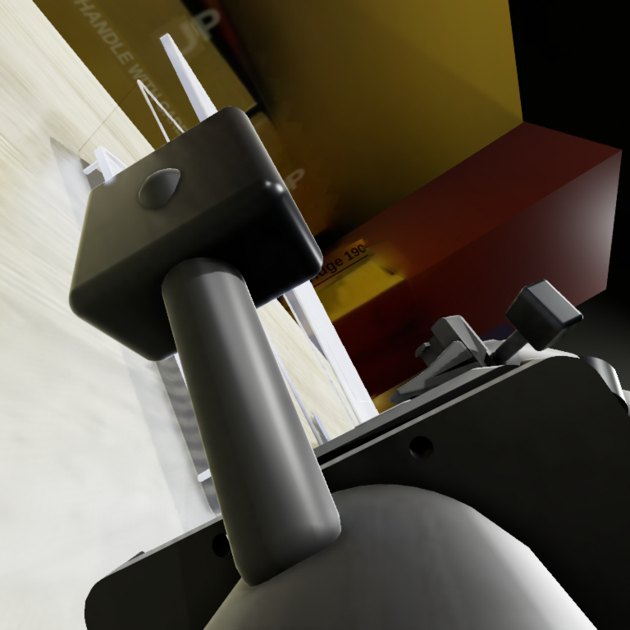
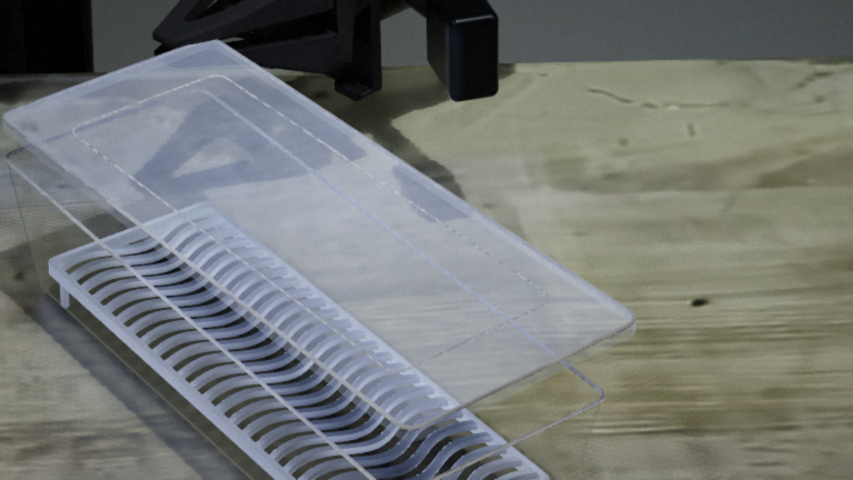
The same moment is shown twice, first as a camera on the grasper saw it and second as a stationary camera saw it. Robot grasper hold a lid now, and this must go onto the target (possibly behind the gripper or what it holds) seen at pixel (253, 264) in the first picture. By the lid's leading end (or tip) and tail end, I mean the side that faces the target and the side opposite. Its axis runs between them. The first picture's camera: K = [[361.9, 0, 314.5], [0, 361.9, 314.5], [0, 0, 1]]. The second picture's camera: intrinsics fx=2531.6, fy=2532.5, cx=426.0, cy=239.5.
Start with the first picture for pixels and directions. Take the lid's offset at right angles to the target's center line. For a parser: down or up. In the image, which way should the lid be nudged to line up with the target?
down

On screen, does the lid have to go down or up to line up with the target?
Down

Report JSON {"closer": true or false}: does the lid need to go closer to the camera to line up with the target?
{"closer": false}

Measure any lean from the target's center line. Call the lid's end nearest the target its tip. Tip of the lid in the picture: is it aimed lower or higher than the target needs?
higher
